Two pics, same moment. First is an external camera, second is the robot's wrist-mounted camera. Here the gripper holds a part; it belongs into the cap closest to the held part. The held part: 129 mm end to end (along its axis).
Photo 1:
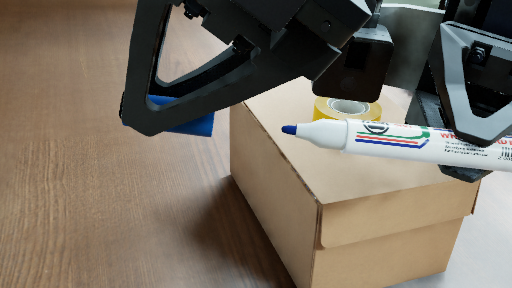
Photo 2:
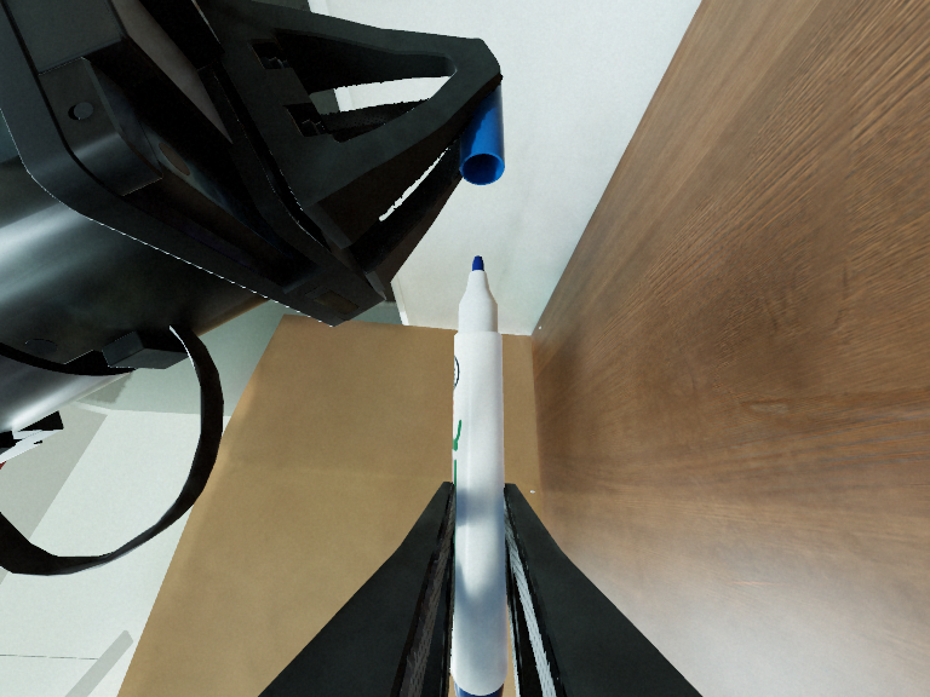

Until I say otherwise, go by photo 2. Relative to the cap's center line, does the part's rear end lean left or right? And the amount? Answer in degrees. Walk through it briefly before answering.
Leading end at (478, 255)
50 mm back along its center line: (478, 405)
If it were straight, that would be at (479, 405)
The difference has a component of 1.7 px left
At about 3.17 px/mm, that's 1.7 / 3.17 = 0.5 mm
Its rear end leans asin(0.5 / 50) = 1° that way, so its leading end points right
=> left, 1°

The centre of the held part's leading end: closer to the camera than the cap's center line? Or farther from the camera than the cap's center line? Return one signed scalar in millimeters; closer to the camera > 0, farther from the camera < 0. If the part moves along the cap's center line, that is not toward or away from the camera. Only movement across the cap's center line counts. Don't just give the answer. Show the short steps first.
Photo 2: leading end at (478, 255), cap at (482, 169)
Photo 1: leading end at (280, 128), cap at (213, 120)
Let g be the gap along the axis, d the offset away from photo 2's camera, and s the offset to the right in photo 2
s ≈ -1.9 mm
In photo 2 it looks 24.6 mm out along the axis: 0.77 g + 0.64 d + 0.01 s = 24.6
In photo 1 it looks 29.3 mm out along the axis: 1.0 g - 0.02 d + 0.01 s = 29.3
Solving: g = 29.4 mm, d = 3.1 mm
=> -3.1
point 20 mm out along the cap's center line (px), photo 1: (259, 125)
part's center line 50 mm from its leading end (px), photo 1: (393, 141)
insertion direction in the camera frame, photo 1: [-0.99, -0.12, -0.06]
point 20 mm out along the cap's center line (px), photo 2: (483, 224)
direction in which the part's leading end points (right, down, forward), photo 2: [0.01, -0.99, 0.14]
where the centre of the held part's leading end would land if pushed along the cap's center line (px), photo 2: (477, 176)
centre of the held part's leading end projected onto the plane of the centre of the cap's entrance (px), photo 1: (213, 120)

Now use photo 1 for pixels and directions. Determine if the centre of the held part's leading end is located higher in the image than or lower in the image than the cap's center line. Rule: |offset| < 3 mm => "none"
none
